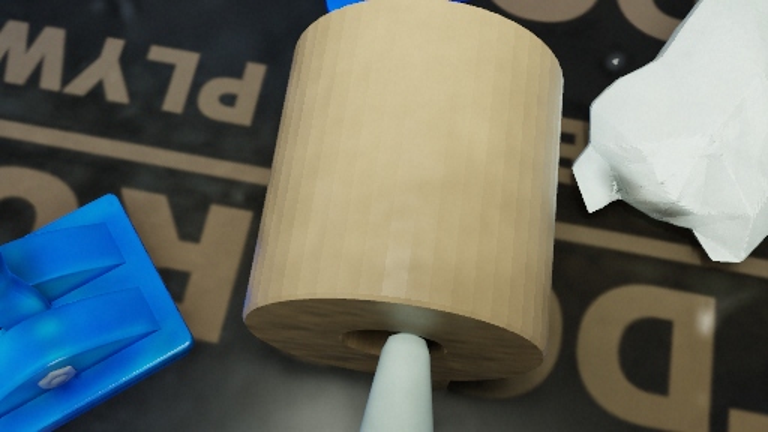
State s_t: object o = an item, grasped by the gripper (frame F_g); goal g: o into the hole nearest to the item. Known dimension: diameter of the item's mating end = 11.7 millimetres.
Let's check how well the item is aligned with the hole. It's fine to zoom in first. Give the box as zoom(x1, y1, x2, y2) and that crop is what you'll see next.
zoom(270, 172, 530, 432)
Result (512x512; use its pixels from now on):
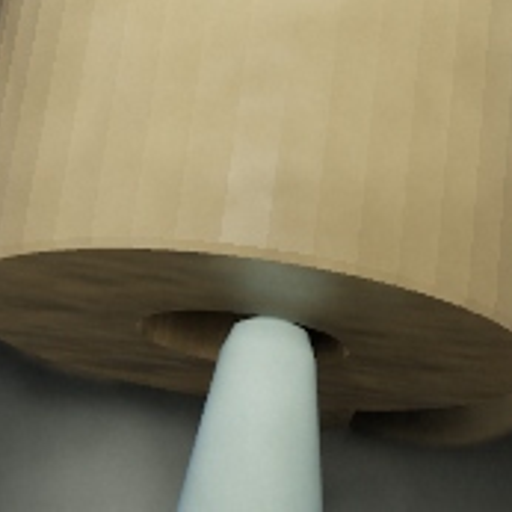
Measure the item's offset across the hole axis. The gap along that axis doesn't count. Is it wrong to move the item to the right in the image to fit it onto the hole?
Yes
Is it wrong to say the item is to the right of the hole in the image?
No
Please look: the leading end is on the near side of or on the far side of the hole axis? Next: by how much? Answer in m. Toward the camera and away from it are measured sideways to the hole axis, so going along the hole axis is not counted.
Near side, 0.0078 m
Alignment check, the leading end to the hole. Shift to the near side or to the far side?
Far side
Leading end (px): [271, 320]
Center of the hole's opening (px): [242, 340]
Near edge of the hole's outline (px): [244, 313]
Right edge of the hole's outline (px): [348, 354]
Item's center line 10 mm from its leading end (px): [255, 464]
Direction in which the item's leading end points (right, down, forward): [0.12, -0.92, 0.38]
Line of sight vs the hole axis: 76 degrees
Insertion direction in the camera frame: [0.13, -0.92, 0.37]
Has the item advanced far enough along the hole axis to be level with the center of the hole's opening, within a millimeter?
Yes
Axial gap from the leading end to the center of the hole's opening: 0.0003 m
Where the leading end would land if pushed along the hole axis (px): [272, 317]
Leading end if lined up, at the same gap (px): [241, 343]
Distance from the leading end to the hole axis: 0.0080 m
